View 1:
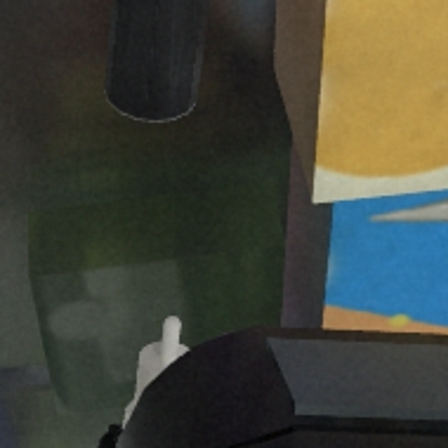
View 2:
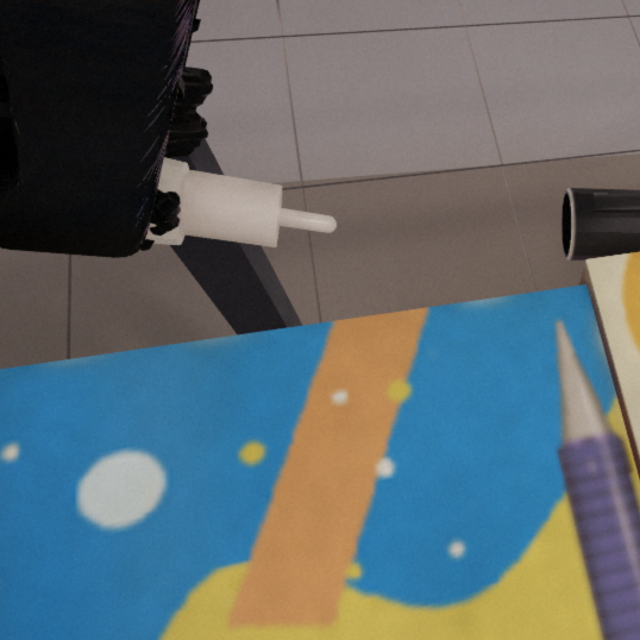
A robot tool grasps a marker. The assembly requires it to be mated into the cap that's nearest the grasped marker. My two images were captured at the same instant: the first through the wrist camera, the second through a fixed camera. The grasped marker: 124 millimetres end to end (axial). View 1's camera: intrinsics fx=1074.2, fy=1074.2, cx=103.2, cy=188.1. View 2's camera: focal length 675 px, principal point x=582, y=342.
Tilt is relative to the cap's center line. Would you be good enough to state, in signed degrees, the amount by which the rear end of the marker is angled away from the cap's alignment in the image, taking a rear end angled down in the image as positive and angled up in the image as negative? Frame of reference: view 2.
-9°
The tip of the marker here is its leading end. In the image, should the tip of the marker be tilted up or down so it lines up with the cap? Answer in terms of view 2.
up
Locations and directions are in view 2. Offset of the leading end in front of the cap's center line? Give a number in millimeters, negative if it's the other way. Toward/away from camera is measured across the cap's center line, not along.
+9
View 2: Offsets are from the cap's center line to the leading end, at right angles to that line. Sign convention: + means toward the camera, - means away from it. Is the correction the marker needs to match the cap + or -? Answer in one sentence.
The correction is -.
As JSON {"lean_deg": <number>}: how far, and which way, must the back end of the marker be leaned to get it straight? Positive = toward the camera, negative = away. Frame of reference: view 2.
{"lean_deg": -12}
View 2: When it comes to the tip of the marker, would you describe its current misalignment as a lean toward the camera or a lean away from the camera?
Away
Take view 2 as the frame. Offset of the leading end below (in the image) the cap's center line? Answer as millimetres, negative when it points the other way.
0
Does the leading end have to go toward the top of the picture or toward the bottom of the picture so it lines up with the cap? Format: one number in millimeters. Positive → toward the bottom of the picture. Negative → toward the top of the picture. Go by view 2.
0
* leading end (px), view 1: x=173, y=317
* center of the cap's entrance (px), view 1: x=150, y=93
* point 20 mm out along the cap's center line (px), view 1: x=136, y=220
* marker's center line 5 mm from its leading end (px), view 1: x=169, y=349
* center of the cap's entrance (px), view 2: x=566, y=224
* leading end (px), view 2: x=336, y=225
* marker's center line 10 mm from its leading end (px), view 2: x=247, y=211
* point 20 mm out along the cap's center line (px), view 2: x=424, y=223
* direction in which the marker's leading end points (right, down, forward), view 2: [0.92, 0.10, 0.38]
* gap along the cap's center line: 30 mm
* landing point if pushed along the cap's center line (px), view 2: x=576, y=227
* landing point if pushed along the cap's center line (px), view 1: x=202, y=135
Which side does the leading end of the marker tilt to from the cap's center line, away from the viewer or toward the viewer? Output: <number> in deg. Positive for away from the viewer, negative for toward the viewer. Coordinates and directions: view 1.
+14
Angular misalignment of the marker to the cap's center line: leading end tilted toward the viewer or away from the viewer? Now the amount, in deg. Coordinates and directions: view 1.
14° away
